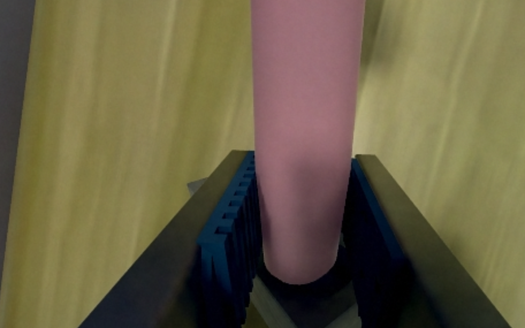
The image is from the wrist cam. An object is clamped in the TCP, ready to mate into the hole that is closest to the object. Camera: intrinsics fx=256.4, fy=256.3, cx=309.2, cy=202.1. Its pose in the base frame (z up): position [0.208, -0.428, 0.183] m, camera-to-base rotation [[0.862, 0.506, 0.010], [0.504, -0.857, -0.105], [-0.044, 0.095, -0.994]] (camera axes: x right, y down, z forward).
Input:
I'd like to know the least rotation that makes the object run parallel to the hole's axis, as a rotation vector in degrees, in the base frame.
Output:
[0, 0, 1]
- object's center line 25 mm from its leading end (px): (301, 199)
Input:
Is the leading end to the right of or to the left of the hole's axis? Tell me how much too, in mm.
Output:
5.9 mm left
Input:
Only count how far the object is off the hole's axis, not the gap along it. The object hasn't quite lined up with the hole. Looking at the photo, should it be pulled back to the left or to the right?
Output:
It should be pulled back to the right.
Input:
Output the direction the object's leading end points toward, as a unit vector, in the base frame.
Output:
[0.39, -0.77, -0.50]
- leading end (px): (300, 261)
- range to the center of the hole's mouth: 9.0 cm
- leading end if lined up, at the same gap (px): (318, 257)
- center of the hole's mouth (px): (318, 264)
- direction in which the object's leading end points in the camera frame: [-0.03, 0.81, 0.58]
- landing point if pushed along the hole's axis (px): (300, 268)
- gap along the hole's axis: 3.5 mm
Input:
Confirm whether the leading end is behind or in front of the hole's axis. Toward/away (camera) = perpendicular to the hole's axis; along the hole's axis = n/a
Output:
in front
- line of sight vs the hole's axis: 40.9°
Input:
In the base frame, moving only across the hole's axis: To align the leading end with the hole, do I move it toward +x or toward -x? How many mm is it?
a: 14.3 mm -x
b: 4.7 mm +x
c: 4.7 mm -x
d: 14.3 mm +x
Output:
b
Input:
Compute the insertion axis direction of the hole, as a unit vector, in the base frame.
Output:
[0.41, -0.76, -0.50]
